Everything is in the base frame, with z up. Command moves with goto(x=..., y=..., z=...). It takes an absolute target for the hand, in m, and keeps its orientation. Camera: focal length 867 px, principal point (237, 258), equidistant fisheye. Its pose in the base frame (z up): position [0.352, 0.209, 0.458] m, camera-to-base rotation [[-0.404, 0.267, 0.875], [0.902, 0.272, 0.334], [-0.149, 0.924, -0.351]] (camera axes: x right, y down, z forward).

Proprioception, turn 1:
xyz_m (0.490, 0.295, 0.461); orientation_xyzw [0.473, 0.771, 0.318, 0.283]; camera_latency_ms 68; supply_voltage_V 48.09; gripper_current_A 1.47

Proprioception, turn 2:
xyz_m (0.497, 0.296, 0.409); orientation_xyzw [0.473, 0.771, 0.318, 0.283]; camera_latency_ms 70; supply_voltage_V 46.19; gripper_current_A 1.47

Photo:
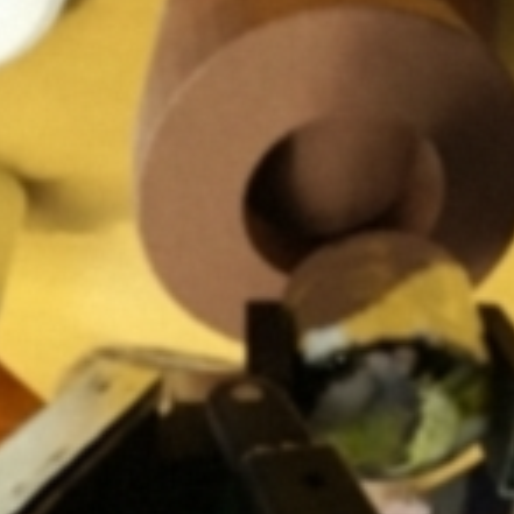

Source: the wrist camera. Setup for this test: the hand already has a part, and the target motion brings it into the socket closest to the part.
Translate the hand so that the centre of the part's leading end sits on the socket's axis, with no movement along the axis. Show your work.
Now at (0.497, 0.296, 0.409)
Move by (-0.008, -0.007, -0.006)
x: 0.497 - 0.008 = 0.489
y: 0.296 - 0.007 = 0.289
z: 0.409 - 0.006 = 0.403
So: goto(x=0.489, y=0.289, z=0.403)
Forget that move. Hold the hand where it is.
goto(x=0.497, y=0.296, z=0.409)
